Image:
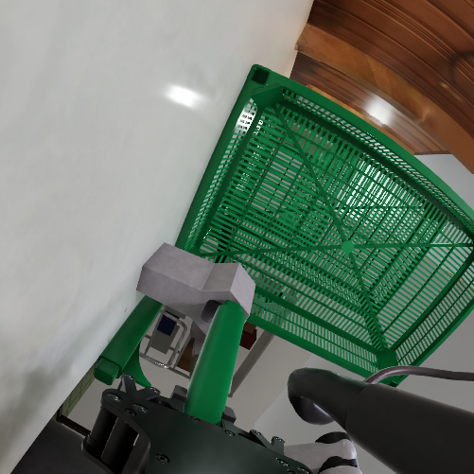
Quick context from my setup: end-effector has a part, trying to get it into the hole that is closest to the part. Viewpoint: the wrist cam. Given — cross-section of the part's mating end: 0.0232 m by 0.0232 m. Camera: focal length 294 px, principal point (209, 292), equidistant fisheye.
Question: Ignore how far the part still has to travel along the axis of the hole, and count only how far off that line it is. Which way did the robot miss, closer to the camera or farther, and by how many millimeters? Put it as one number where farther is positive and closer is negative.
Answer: -12.4 mm

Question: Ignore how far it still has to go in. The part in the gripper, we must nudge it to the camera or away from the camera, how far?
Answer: Away from the camera, 12.4 mm.

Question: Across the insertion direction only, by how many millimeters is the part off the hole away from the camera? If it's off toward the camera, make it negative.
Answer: -12.4 mm

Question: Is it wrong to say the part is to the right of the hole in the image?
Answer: No

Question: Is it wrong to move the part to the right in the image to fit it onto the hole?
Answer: Yes

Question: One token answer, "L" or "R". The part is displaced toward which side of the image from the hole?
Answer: R
